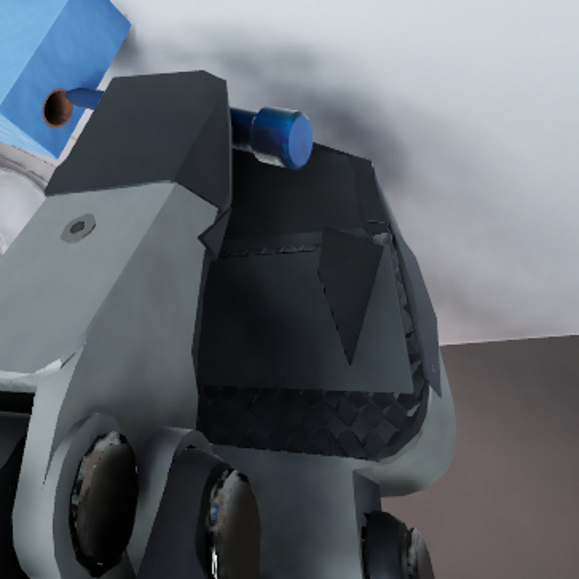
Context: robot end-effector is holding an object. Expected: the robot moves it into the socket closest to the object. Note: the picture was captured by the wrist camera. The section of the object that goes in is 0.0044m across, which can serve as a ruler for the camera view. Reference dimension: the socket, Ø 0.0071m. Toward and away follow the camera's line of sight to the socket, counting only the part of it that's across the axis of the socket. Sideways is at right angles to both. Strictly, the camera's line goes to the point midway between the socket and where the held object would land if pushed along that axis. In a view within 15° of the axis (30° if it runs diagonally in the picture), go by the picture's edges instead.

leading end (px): (67, 94)
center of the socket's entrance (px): (57, 107)
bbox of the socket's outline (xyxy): [44, 90, 71, 125]
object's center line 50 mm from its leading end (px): (266, 133)
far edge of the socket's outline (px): (70, 110)
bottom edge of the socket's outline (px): (54, 125)
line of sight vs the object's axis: 38.6°
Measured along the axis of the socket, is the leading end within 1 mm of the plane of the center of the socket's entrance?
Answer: yes
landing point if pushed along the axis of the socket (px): (66, 94)
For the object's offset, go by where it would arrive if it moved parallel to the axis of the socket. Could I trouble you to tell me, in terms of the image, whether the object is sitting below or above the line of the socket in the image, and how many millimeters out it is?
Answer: Above, 3 mm
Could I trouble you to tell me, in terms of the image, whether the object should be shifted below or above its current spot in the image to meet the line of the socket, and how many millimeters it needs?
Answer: Below, 3 mm
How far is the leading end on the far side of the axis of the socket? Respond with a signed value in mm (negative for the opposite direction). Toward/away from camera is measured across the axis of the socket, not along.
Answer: 2
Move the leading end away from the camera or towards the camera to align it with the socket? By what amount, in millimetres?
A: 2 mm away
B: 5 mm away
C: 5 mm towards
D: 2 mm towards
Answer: D
